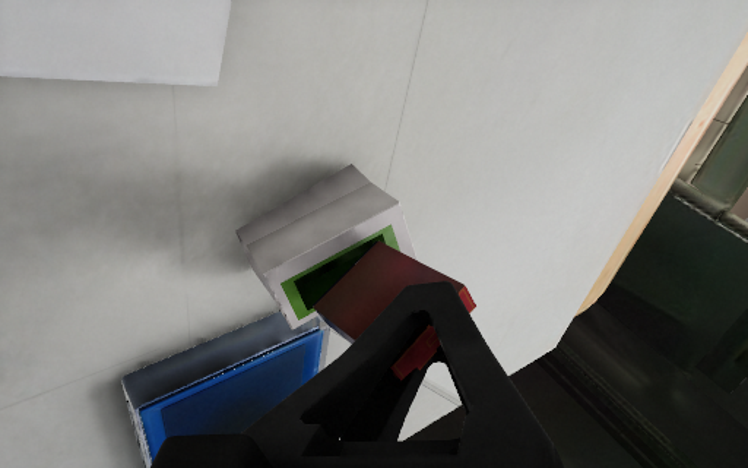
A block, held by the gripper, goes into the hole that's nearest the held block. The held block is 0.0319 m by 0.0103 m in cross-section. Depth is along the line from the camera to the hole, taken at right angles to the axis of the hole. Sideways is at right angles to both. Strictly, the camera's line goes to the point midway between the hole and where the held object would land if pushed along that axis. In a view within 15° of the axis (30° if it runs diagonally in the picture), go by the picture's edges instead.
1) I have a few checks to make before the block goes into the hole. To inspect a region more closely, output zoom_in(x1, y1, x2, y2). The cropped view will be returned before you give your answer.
zoom_in(230, 160, 500, 430)
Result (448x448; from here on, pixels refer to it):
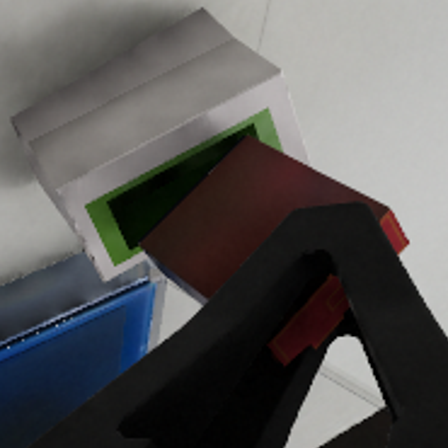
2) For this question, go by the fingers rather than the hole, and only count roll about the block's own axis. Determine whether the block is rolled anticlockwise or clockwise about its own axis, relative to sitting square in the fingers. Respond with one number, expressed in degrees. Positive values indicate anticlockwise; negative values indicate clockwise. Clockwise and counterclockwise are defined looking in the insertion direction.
11
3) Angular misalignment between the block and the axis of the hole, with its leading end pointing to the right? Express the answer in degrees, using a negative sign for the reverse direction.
-10
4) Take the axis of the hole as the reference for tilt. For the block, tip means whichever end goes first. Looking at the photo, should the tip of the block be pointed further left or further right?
It should be pointed further right.
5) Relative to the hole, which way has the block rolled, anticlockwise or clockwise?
Anticlockwise
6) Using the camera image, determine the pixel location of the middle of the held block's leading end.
(202, 201)
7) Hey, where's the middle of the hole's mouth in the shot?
(191, 186)
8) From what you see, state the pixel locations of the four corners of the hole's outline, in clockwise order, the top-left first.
(106, 201), (253, 122), (271, 172), (129, 251)
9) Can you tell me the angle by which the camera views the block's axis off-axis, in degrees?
41 degrees
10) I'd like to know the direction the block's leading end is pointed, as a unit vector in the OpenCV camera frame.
[-0.59, -0.29, 0.75]
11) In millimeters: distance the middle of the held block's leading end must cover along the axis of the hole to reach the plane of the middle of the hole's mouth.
7.4 mm
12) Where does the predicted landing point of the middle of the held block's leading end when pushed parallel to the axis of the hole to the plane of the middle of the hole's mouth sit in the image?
(188, 186)
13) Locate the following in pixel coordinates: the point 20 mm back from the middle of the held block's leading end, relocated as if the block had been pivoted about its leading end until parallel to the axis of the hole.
(244, 248)
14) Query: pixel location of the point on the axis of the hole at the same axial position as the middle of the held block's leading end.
(205, 201)
